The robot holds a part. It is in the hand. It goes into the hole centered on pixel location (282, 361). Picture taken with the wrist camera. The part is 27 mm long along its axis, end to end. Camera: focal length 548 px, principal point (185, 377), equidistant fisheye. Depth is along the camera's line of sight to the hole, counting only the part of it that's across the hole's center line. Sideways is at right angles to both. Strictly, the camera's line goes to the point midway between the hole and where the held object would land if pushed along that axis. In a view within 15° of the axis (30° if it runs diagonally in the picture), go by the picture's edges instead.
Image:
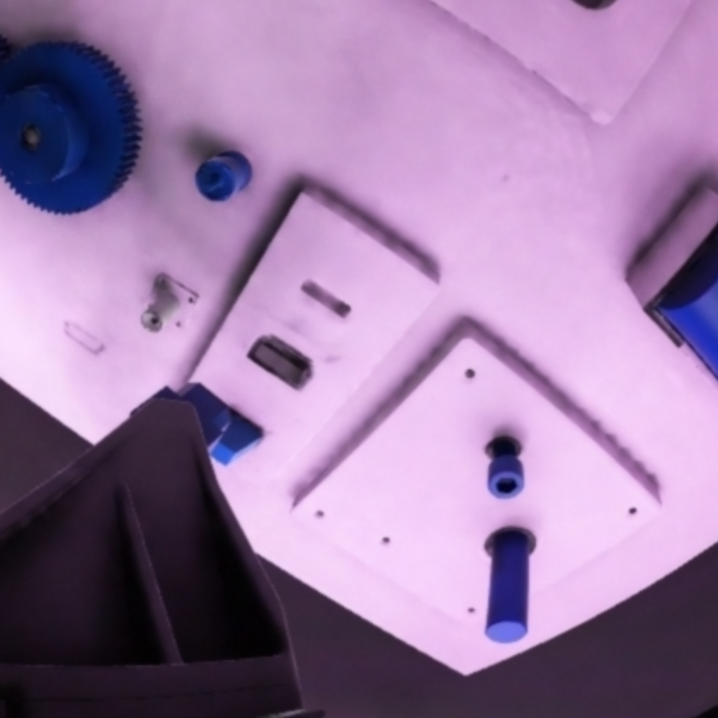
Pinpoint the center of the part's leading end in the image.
(208, 403)
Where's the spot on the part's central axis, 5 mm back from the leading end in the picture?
(199, 411)
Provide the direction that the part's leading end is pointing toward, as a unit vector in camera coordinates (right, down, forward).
[0.56, -0.42, 0.71]
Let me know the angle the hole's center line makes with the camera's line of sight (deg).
36
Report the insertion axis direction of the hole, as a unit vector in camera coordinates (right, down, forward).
[0.42, -0.54, 0.73]
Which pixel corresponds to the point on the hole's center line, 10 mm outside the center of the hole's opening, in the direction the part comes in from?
(273, 376)
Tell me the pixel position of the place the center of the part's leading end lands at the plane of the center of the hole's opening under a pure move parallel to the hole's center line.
(245, 348)
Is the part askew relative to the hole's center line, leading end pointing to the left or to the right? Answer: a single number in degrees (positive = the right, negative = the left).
+11
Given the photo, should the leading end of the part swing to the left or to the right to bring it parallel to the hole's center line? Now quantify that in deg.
11 degrees left
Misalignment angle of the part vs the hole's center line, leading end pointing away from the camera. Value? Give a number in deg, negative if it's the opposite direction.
+1
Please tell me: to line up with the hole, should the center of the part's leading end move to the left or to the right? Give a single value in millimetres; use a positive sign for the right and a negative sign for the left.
+13.1
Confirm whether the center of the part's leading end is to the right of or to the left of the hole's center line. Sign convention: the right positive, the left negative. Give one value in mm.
-13.1
